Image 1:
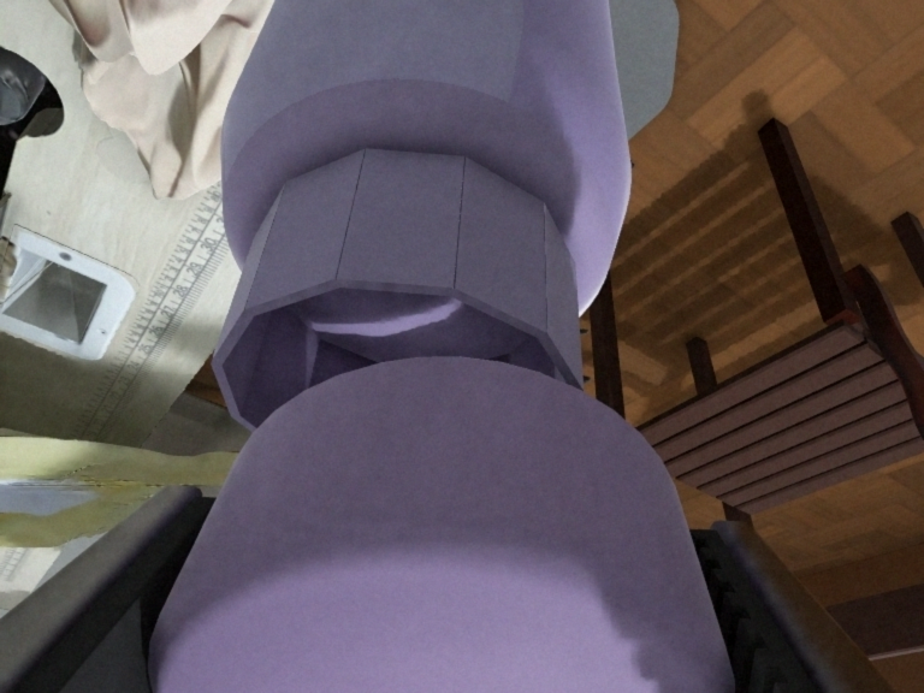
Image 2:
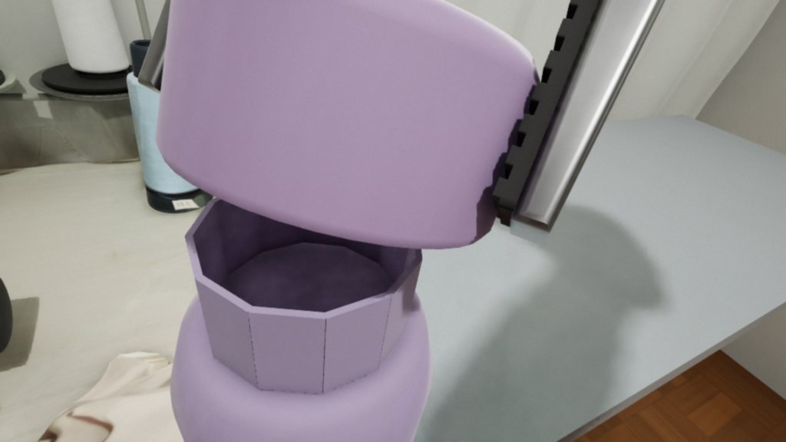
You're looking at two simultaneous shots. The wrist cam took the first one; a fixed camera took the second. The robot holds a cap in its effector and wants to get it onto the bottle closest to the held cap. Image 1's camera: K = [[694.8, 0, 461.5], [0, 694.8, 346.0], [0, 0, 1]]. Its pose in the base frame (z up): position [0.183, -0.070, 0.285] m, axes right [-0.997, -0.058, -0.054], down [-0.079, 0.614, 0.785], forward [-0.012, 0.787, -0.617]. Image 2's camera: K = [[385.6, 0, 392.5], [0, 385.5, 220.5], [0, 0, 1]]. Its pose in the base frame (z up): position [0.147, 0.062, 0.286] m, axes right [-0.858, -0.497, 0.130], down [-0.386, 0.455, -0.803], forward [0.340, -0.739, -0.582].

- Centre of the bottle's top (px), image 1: [398, 404]
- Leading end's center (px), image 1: [451, 538]
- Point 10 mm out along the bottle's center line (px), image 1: [390, 470]
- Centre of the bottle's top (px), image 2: [311, 228]
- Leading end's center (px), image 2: [337, 181]
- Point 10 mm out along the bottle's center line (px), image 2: [312, 190]
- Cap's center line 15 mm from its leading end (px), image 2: [358, 96]
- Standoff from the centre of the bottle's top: 17.0 mm
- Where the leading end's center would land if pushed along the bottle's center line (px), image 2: [333, 253]
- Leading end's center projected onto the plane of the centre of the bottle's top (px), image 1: [459, 422]
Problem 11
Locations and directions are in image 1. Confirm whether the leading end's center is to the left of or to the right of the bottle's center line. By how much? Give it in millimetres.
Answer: 8.6 mm right
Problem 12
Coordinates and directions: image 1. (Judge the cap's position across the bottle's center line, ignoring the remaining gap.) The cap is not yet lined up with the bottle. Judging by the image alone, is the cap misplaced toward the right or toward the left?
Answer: Toward the right
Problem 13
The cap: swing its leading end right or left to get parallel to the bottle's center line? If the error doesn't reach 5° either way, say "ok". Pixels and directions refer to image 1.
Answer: ok
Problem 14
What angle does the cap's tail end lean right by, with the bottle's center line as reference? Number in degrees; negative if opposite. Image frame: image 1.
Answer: -1.4
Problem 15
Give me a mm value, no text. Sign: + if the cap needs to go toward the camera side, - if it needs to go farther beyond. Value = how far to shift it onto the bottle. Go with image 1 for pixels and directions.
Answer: 3.2
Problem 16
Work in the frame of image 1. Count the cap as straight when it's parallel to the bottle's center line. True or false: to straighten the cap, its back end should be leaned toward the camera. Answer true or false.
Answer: false
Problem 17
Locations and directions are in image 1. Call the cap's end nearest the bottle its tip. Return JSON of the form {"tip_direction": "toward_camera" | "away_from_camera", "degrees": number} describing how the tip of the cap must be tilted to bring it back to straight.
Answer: {"tip_direction": "toward_camera", "degrees": 20.3}
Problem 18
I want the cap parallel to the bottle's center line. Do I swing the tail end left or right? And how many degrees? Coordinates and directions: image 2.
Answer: 11.5° left
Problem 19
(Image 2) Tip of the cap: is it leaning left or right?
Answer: Left.
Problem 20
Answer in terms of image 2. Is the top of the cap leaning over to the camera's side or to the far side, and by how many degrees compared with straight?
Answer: To the far side, 16.9 degrees.
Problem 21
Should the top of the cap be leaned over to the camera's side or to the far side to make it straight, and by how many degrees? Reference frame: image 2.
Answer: To the camera's side, 16.9 degrees.
